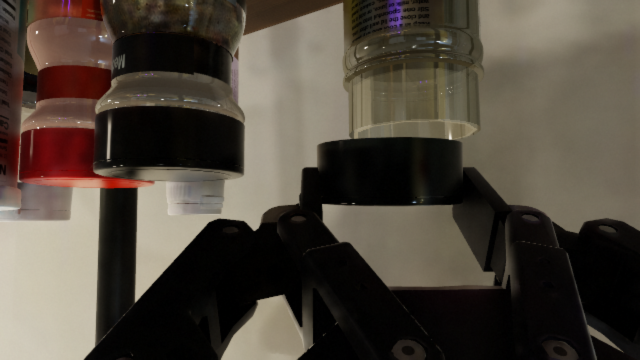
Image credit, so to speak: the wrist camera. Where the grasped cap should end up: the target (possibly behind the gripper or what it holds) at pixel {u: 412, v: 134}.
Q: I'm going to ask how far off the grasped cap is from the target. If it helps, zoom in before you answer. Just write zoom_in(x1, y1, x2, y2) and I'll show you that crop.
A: zoom_in(260, 0, 570, 310)
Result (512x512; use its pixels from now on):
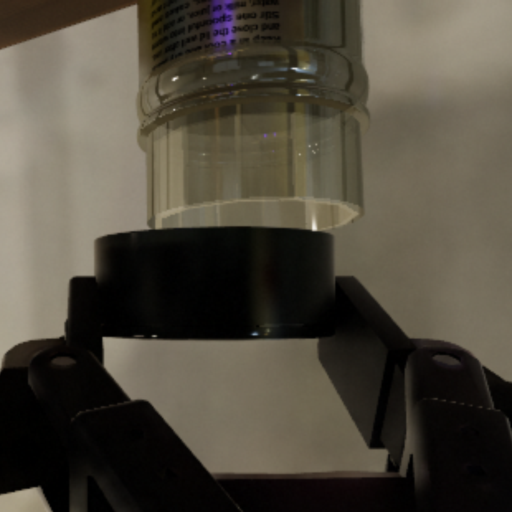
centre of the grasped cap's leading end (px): (211, 239)
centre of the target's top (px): (252, 221)
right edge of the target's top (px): (358, 216)
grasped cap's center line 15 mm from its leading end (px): (211, 304)
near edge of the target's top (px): (255, 198)
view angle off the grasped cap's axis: 85°
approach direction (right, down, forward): [-0.01, -1.00, 0.10]
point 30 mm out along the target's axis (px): (256, 346)
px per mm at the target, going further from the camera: 0.8
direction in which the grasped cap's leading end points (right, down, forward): [0.00, -1.00, 0.02]
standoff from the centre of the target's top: 5.5 mm
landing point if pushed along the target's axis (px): (210, 216)
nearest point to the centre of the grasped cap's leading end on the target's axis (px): (253, 244)
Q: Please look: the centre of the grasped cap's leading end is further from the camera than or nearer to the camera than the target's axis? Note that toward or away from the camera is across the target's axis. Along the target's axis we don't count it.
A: nearer
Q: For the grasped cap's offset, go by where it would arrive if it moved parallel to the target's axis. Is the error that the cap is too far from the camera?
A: No
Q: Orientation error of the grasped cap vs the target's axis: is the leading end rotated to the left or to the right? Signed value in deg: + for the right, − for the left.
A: 1
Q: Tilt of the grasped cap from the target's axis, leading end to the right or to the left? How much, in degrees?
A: 1° right
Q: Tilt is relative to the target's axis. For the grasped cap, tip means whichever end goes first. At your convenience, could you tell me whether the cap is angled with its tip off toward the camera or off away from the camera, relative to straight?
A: Toward
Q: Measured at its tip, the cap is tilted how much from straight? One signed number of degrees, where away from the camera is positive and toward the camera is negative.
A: -4°
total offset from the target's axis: 13.2 mm
